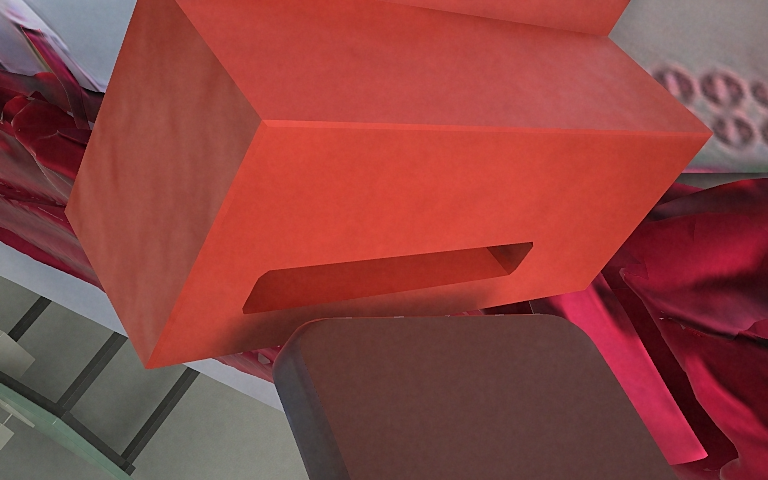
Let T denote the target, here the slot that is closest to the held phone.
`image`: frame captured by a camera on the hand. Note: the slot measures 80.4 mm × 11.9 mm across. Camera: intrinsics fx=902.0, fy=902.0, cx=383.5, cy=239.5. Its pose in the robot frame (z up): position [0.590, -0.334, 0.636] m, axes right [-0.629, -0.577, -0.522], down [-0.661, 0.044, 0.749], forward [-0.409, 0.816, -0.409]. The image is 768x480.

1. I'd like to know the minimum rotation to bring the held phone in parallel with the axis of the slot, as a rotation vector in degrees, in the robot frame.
[6, -7, -2]

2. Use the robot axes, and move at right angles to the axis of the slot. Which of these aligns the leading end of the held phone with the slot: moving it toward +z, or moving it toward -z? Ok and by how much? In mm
-z, 1.7 mm

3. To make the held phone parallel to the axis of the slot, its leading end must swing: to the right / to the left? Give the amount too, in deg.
left, 8°

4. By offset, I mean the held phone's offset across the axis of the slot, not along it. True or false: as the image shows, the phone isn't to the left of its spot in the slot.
False

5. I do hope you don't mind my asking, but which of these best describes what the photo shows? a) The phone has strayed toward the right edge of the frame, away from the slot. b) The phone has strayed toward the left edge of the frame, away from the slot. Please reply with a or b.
b

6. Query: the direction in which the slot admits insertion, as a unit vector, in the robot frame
[0.59, 0.67, -0.45]

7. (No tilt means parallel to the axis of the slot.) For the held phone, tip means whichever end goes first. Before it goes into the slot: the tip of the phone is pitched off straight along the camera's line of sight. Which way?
Away from the lens

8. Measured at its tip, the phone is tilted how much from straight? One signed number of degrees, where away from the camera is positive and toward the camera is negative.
+5°
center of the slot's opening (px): (406, 273)
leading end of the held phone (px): (434, 325)
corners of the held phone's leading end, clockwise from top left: (304, 311), (560, 308), (535, 335), (281, 344)
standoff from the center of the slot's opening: 13.5 mm
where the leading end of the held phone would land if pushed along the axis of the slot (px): (399, 277)
